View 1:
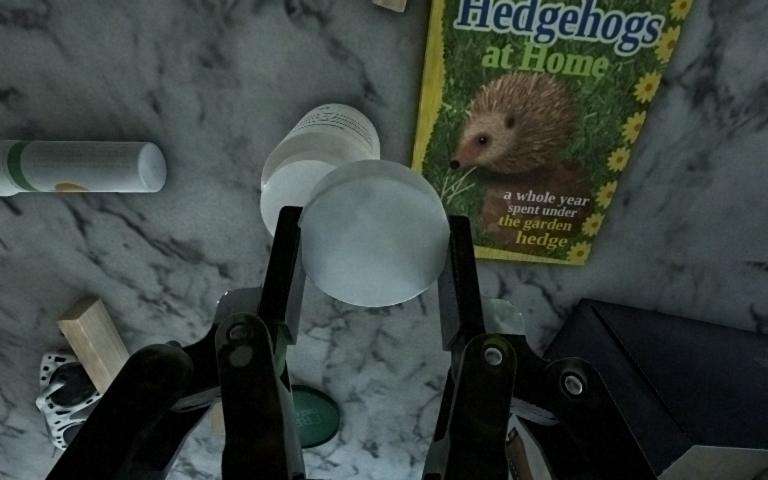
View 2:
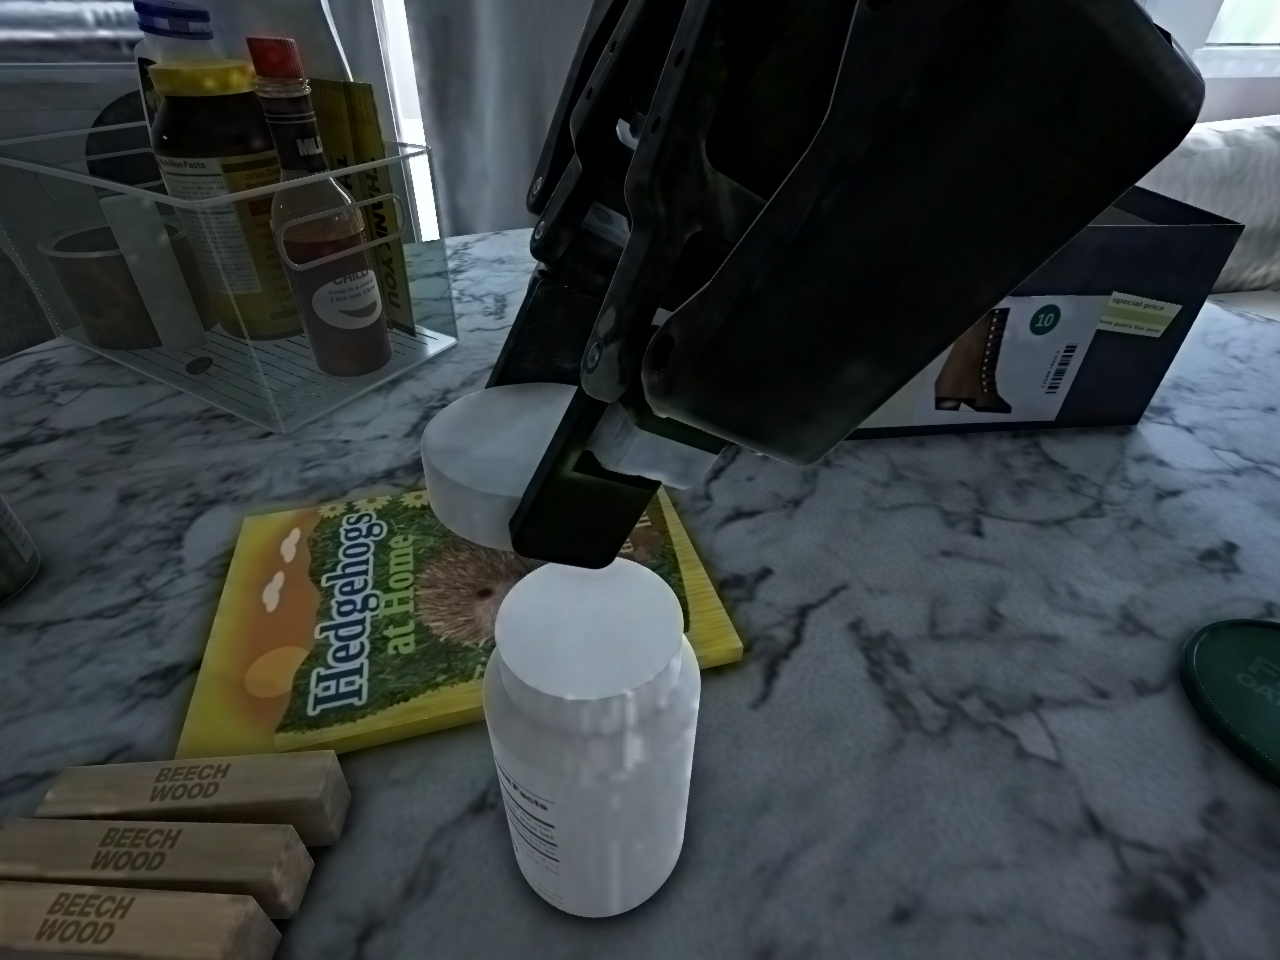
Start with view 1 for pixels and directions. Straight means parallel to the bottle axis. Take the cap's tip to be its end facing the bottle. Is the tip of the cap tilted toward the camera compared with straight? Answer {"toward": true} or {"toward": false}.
{"toward": true}

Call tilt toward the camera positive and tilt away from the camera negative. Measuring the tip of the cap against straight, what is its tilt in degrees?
+2.5°

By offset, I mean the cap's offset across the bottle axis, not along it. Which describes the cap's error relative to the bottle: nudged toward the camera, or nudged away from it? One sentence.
It's nudged toward the camera.

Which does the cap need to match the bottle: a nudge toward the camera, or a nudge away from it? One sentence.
It needs a nudge away from the camera.

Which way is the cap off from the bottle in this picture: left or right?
right

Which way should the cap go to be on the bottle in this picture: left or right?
left
